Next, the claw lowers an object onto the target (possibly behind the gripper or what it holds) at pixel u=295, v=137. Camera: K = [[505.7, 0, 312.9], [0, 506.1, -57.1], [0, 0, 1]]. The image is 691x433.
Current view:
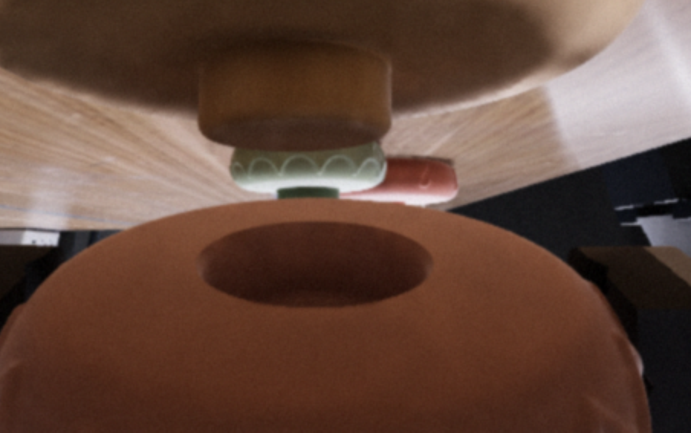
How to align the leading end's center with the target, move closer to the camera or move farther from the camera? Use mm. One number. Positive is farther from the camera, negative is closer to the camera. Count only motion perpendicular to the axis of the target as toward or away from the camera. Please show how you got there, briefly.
Leading end at (314, 254), target at (295, 137)
Gap along the axis ≈ 13.4 mm
Pushed straight on, it lands at (313, 151)
Its miss has a component of 14.1 px farther from the camera
Scale that way ≈ 1.24 px/mm
Offset = 14.1 / 1.24 = 11.4 mm
So: -11.4

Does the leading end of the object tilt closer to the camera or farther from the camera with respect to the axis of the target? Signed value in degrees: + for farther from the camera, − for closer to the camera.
-17

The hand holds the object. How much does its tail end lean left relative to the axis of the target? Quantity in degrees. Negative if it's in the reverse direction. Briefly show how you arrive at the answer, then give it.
Leading end at (314, 254)
10 mm back along its center line: (314, 338)
If it were straight, that would be at (315, 346)
The difference has a component of 0.4 px left
At about 7.63 px/mm, that's 0.4 / 7.63 = 0.1 mm
Its tail end leans asin(0.1 / 10) = 1° that way, so its leading end points right
So: 1

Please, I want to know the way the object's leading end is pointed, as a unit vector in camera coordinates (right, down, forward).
[0.00, -0.97, 0.24]

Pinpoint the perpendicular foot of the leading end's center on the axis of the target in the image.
(294, 255)

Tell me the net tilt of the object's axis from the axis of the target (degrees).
17
